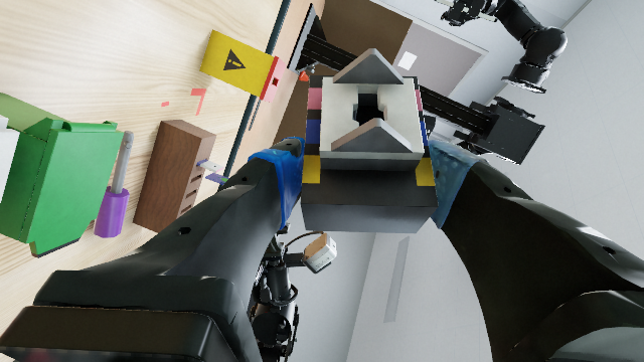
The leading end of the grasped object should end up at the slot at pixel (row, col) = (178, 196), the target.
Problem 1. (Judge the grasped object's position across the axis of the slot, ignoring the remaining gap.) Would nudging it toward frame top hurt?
Yes
